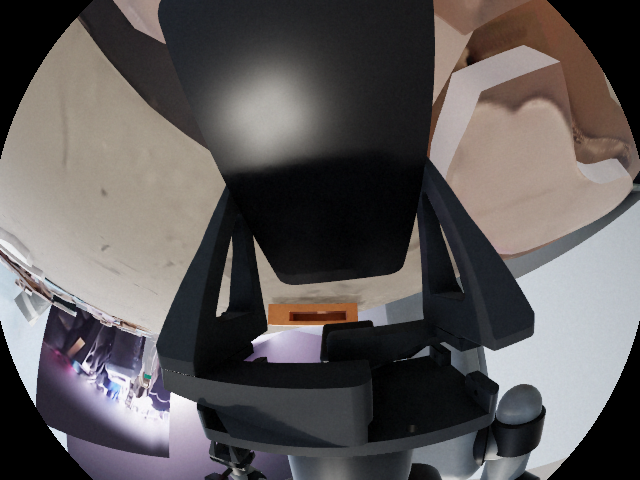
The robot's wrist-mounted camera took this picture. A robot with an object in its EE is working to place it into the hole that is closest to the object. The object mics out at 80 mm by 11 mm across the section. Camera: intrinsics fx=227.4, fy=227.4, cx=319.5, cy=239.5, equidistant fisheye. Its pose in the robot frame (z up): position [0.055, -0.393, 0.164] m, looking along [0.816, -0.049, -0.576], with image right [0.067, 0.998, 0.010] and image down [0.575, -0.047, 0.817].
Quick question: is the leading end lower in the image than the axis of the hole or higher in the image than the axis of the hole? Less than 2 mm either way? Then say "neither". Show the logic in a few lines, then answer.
Leading end at (341, 273), hole at (317, 316)
Gap along the axis ≈ 182.7 mm
Pushed straight in, it lands at (337, 306)
Its miss has a component of 9.3 px toward the top of the picture
Scale that way ≈ 0.68 px/mm
Offset = 9.3 / 0.68 = 13.7 mm
Answer: higher
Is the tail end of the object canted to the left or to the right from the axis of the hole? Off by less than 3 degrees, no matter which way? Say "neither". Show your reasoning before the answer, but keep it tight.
Leading end at (341, 273)
50 mm back along its center line: (333, 221)
If it were straight, that would be at (344, 244)
The difference has a component of 9.3 px to the left
At about 2.09 px/mm, that's 9.3 / 2.09 = 4.4 mm
Its tail end leans asin(4.4 / 50) = 5° that way, so its leading end points to the right
Answer: left
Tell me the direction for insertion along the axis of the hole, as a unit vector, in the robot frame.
[0.98, 0.00, -0.20]
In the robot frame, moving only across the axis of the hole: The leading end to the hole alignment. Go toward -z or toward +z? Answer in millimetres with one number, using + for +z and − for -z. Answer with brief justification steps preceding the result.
Move to the right ≈ -28.9 mm, along [0.00, 1.00, 0.02]
Move toward the bottom of the picture ≈ 13.7 mm, along [0.20, -0.02, 0.98]
z: -28.9 × 0.02 + 13.7 × 0.98 = 12.8 mm
Answer: 12.8
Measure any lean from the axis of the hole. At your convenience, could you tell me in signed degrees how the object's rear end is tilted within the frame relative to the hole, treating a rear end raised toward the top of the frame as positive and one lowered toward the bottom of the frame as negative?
+15°
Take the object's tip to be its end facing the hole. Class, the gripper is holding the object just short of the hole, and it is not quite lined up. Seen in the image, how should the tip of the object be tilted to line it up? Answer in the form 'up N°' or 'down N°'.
up 15°
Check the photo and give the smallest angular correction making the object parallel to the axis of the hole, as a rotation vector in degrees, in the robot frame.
[-1, 15, -5]
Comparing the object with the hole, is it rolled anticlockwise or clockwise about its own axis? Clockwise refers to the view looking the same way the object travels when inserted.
anticlockwise
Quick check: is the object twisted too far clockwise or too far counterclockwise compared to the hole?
counterclockwise
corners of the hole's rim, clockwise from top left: (289, 311), (346, 310), (347, 320), (289, 321)
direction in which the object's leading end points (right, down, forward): [0.15, 0.63, 0.77]
